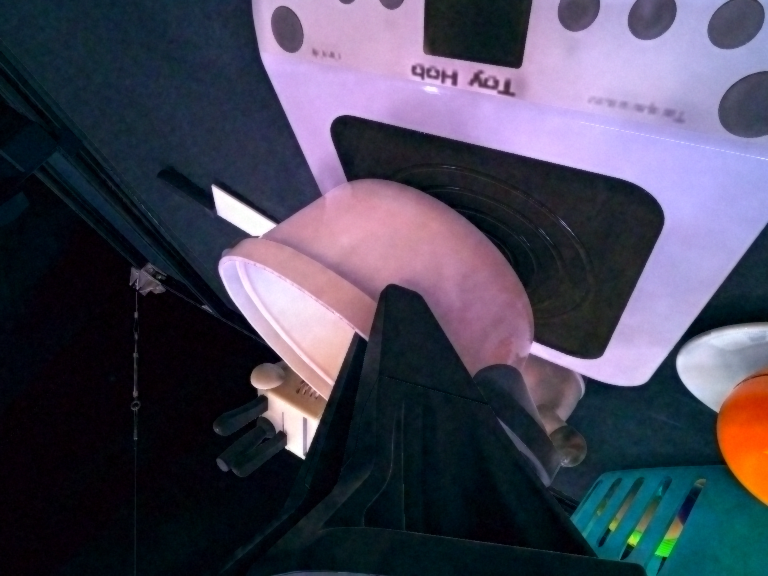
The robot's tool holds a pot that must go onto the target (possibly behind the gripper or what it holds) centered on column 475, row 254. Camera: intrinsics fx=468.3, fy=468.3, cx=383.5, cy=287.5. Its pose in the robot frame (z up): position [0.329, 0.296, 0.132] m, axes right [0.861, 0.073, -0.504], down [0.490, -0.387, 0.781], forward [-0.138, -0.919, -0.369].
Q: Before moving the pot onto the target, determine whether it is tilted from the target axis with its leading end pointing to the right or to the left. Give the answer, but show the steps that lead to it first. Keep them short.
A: Leading end at (428, 272)
10 mm back along its center line: (414, 288)
If it were straight, that would be at (416, 290)
The difference has a component of 3.3 px to the left
At about 2.43 px/mm, that's 3.3 / 2.43 = 1.4 mm
Its tail end leans asin(1.4 / 10) = 8° that way, so its leading end points to the right
Answer: right
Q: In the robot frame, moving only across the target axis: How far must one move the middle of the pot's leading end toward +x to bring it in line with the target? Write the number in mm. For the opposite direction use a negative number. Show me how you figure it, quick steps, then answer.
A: Move to the right ≈ 12.8 mm, along [1.00, -0.05, 0.00]
Move away from the viewer ≈ -12.2 mm, along [-0.05, -1.00, 0.00]
x: 12.8 × 1.0 + -12.2 × -0.05 = 13.4 mm
Answer: 13.4
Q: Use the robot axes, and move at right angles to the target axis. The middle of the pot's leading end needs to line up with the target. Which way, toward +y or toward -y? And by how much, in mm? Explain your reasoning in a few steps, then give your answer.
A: Move to the right ≈ 12.8 mm, along [1.00, -0.05, 0.00]
Move away from the viewer ≈ -12.2 mm, along [-0.05, -1.00, 0.00]
y: 12.8 × -0.05 + -12.2 × -1.0 = 11.6 mm
Answer: +y, 11.6 mm
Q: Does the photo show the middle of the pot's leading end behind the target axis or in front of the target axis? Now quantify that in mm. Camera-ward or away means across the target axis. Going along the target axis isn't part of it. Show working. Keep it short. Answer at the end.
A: Leading end at (428, 272), target at (475, 254)
Gap along the axis ≈ 11.3 mm
Pushed straight on, it lands at (440, 252)
Its miss has a component of 14.9 px away from the viewer
Scale that way ≈ 1.21 px/mm
Offset = 14.9 / 1.21 = 12.3 mm
Answer: behind, 12.3 mm
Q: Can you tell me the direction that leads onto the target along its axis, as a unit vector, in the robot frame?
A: [0.00, 0.00, -1.00]
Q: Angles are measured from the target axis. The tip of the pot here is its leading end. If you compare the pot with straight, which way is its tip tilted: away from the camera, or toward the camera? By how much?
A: Away from the camera, 3 degrees
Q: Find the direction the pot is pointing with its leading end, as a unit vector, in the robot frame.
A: [0.13, -0.05, -0.99]
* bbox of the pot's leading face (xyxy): [341, 177, 533, 349]
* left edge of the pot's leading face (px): (341, 206)
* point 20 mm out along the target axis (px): (452, 293)
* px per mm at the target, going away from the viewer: 1.3
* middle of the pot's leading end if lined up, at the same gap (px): (462, 276)
